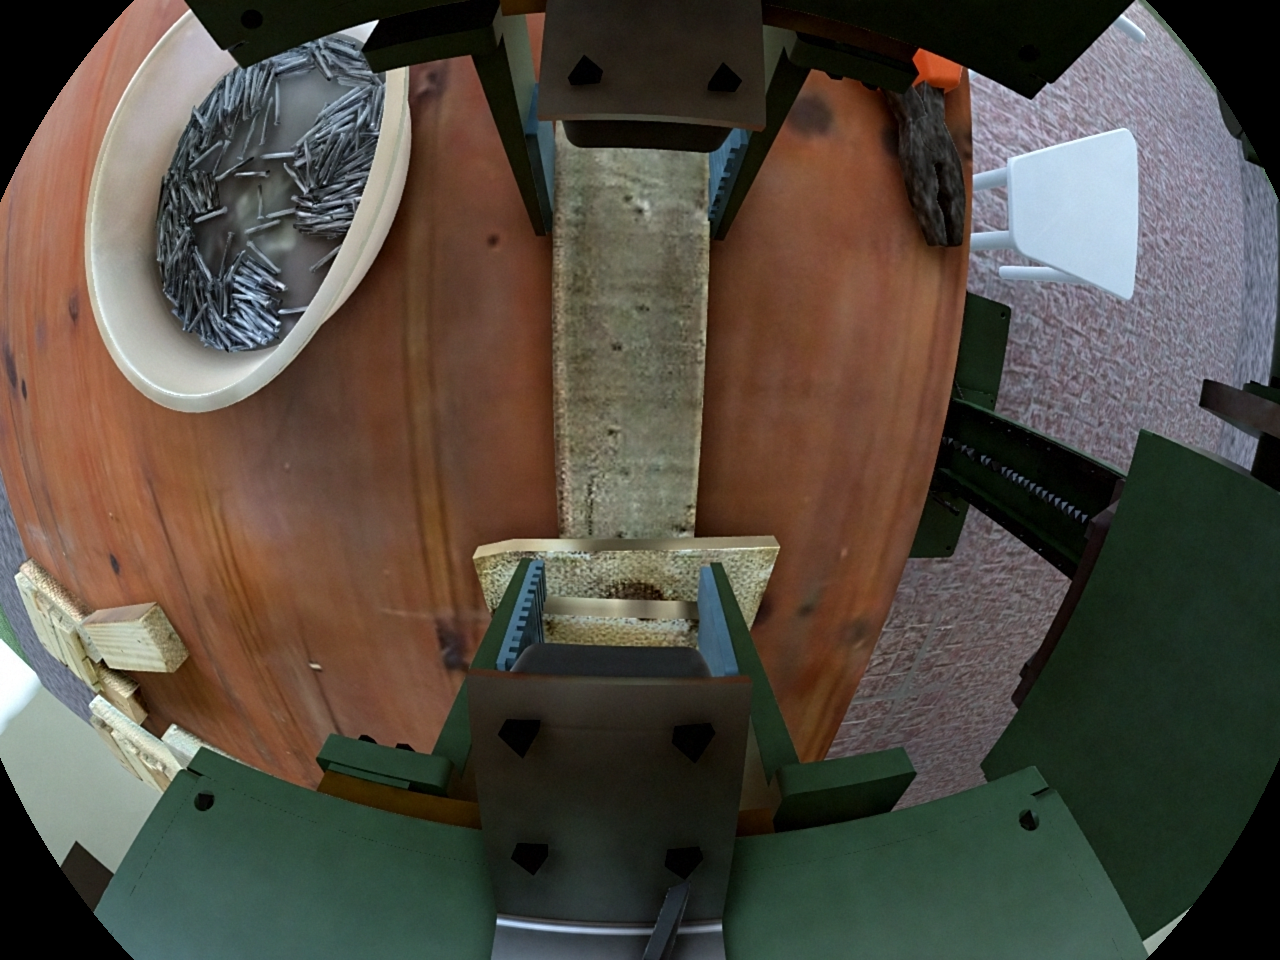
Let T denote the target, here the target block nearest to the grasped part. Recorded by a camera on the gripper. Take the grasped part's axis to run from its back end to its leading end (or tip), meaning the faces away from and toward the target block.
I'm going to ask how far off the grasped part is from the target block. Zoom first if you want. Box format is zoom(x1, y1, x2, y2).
zoom(280, 210, 880, 810)
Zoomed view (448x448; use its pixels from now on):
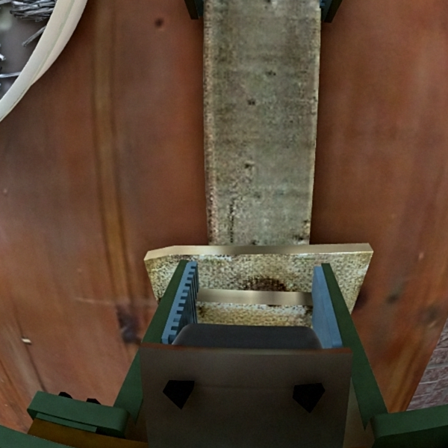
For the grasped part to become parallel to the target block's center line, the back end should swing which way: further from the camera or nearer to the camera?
nearer
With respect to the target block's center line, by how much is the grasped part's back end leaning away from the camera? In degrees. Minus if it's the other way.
5
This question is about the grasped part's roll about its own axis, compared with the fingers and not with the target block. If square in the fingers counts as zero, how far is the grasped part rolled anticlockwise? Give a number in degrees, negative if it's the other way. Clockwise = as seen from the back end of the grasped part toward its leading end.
-1
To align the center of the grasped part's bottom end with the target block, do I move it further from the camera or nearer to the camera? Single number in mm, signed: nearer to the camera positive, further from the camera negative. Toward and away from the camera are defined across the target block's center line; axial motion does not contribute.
-8
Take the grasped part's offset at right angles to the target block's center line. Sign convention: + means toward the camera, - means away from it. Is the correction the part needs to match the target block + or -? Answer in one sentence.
The correction is -.
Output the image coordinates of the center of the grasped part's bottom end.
(253, 304)
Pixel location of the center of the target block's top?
(258, 298)
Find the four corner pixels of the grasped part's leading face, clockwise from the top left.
(195, 287), (313, 291), (308, 318), (198, 314)
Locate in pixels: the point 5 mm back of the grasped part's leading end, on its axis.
(253, 312)
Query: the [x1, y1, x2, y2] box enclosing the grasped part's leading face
[195, 287, 313, 318]
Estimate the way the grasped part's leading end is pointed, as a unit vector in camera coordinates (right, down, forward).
[-0.02, -0.45, 0.90]
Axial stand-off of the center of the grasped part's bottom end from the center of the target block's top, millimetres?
15 mm
